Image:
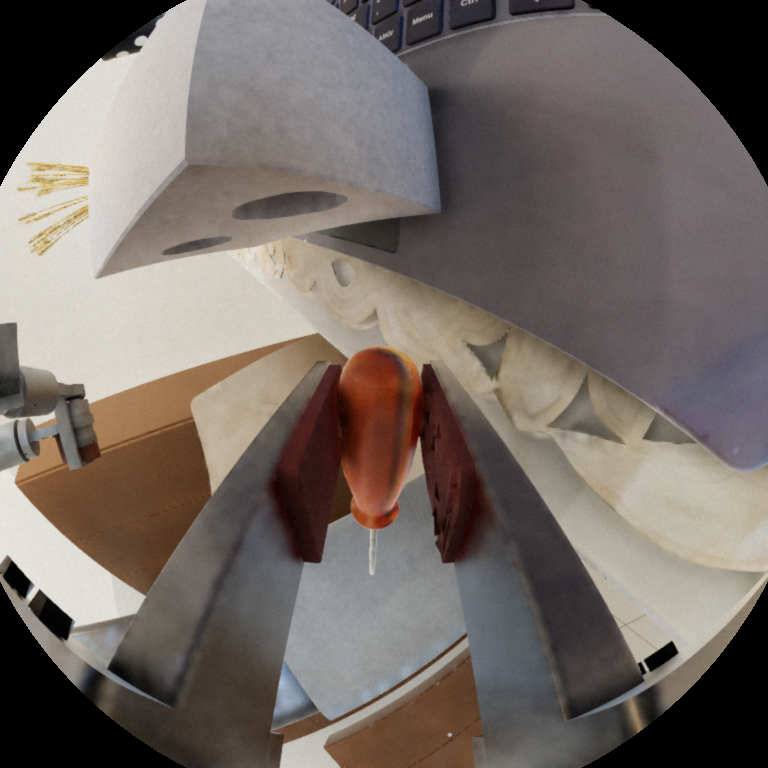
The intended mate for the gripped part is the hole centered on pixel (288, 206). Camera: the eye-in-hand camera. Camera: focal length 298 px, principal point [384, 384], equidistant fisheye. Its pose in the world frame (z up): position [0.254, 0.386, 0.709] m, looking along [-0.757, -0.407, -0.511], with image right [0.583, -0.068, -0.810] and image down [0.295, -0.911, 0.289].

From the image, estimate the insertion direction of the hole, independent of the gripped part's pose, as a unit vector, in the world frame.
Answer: [0.00, 1.00, 0.00]
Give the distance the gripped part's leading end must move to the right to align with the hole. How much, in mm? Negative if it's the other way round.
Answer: -16
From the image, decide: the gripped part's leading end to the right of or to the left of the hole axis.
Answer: Right
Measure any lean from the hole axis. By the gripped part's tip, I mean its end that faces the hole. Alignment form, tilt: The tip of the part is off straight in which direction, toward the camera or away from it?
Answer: The tip is off straight by 14° toward the camera.
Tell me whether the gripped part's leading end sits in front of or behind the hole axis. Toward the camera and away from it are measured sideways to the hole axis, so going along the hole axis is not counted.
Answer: In front
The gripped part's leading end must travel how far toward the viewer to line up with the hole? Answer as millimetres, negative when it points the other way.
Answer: -6
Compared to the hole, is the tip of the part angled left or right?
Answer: Right.
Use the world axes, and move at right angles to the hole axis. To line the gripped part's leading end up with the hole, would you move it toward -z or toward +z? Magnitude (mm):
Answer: 11 mm +z
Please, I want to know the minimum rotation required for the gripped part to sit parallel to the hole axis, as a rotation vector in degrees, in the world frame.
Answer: [-3, 0, 15]
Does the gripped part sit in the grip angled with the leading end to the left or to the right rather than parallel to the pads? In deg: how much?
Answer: 3 degrees right
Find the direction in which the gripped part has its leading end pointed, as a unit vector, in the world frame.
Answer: [0.26, 0.97, 0.05]
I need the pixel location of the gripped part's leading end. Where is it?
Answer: [382, 355]
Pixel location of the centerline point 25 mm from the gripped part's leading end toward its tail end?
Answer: [378, 439]
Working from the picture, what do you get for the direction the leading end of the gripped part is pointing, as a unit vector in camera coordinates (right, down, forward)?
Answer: [0.05, -0.79, -0.61]
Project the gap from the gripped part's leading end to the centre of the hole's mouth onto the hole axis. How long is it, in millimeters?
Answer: 32 mm
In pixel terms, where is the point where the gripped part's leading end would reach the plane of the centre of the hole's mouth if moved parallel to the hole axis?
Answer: [370, 191]
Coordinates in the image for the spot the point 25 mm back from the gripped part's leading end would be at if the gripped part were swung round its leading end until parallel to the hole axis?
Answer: [389, 455]
